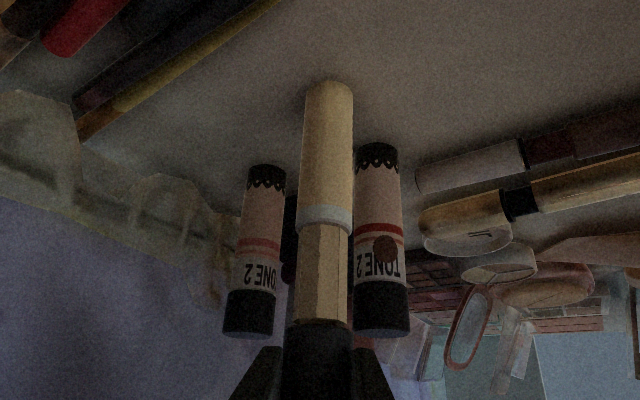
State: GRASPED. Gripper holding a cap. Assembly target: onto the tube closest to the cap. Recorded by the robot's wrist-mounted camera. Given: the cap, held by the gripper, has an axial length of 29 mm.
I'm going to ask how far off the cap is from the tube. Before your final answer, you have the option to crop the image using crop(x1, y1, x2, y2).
crop(290, 280, 410, 400)
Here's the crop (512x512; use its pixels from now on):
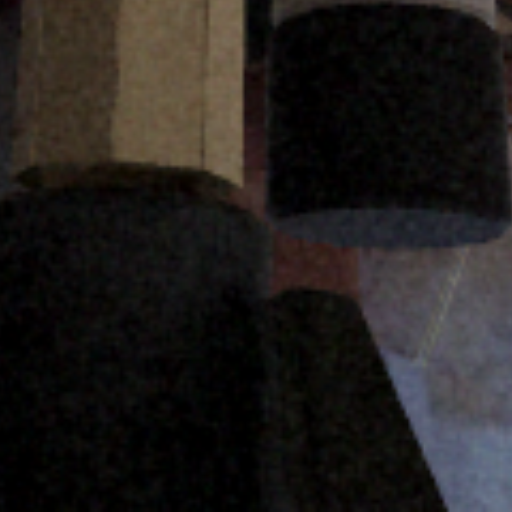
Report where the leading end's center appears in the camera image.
(123, 215)
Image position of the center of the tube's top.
(126, 184)
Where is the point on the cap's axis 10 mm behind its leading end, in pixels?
(114, 387)
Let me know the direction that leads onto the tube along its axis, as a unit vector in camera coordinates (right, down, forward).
[0.04, -0.88, 0.47]
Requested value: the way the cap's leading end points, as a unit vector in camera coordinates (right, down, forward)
[0.06, -0.87, 0.48]
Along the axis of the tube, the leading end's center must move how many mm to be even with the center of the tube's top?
1.2 mm
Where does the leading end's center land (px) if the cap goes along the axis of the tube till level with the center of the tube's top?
(124, 195)
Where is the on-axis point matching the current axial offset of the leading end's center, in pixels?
(125, 204)
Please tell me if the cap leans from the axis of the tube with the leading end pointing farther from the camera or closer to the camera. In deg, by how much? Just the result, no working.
1 degree farther
